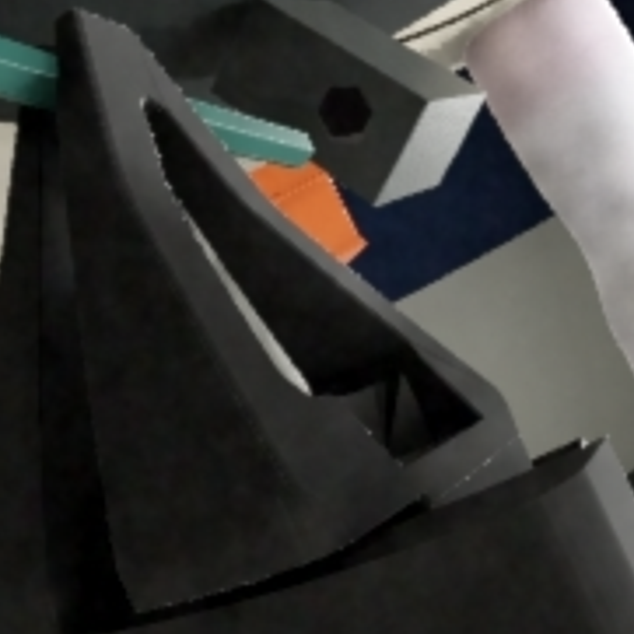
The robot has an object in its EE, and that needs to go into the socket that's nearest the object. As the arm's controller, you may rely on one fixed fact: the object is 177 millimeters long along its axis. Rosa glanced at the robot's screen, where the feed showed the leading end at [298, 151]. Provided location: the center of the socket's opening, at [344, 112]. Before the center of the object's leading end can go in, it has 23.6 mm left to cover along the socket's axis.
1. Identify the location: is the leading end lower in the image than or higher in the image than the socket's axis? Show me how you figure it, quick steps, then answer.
Leading end at [298, 151], socket at [344, 112]
Gap along the axis ≈ 23.6 mm
Pushed straight in, it lands at [354, 140]
Its miss has a component of 29.2 px down in the image
Scale that way ≈ 4.64 px/mm
Offset = 29.2 / 4.64 = 6.3 mm
Answer: Lower

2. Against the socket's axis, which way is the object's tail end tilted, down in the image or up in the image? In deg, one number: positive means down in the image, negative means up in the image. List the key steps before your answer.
Leading end at [298, 151]
50 mm back along its center line: [148, 111]
If it were straight, that would be at [129, 180]
The difference has a component of 66.0 px up in the image
At about 6.67 px/mm, that's 66.0 / 6.67 = 9.9 mm
Its tail end leans asin(9.9 / 50) = 11° that way, so its leading end points down in the image
Answer: -11

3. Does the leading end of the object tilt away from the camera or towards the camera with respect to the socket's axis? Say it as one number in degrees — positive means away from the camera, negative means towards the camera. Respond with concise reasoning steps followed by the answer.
Leading end at [298, 151]
50 mm back along its center line: [148, 111]
If it were straight, that would be at [129, 180]
The difference has a component of 23.5 px towards the camera
At about 5.12 px/mm, that's 23.5 / 5.12 = 4.6 mm
Its tail end leans asin(4.6 / 50) = 5° that way, so its leading end points away from the camera
Answer: 5

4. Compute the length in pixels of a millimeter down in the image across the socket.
4.6

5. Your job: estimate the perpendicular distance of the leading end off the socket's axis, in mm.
6.4 mm
